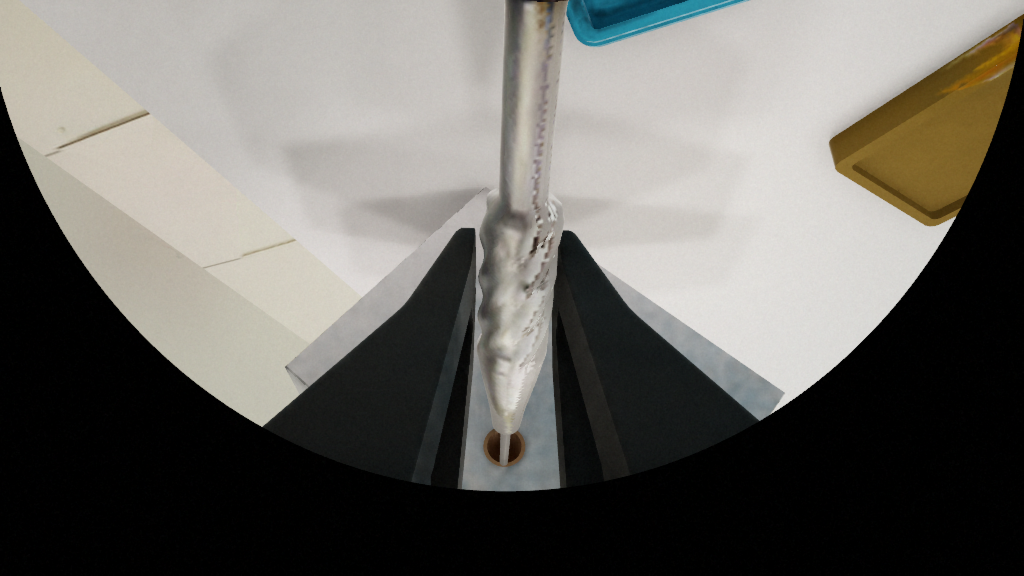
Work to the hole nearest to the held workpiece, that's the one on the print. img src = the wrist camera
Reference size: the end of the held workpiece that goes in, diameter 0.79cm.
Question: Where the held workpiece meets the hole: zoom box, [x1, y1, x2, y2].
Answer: [410, 390, 560, 540]
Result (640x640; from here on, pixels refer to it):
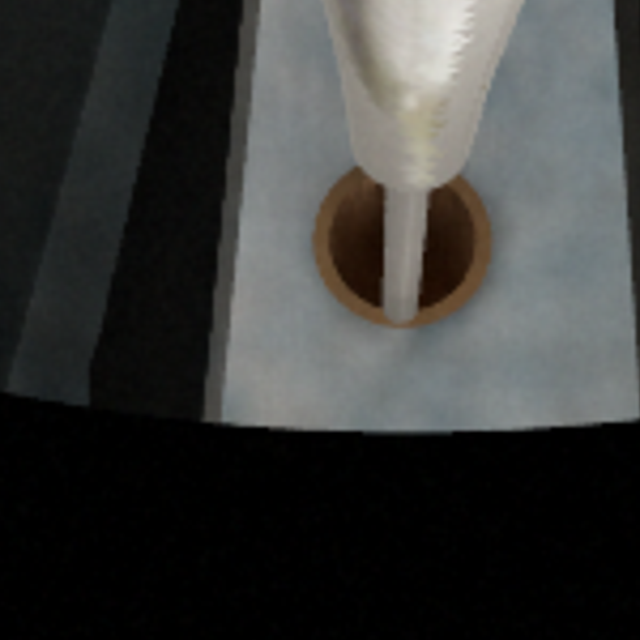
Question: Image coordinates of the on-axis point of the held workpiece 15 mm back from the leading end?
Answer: (408, 168)
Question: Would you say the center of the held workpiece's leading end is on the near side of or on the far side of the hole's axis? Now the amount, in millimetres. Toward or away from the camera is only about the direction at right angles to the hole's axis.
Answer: 4.8 mm to the near side
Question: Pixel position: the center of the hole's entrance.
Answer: (402, 239)
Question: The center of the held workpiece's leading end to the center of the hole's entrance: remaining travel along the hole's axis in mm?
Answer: 2.2 mm
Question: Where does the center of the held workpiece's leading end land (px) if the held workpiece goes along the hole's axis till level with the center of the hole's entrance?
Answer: (399, 319)
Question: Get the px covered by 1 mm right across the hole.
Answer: 17.1
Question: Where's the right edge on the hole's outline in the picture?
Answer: (476, 244)
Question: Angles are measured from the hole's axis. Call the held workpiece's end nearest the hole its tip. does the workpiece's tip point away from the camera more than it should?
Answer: no
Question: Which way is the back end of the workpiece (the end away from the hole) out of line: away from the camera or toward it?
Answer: Away from the camera
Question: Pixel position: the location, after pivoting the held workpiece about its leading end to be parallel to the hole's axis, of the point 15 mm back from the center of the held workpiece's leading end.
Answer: (405, 217)
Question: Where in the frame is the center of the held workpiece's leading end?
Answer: (399, 307)
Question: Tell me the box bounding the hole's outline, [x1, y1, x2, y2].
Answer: [329, 170, 475, 311]
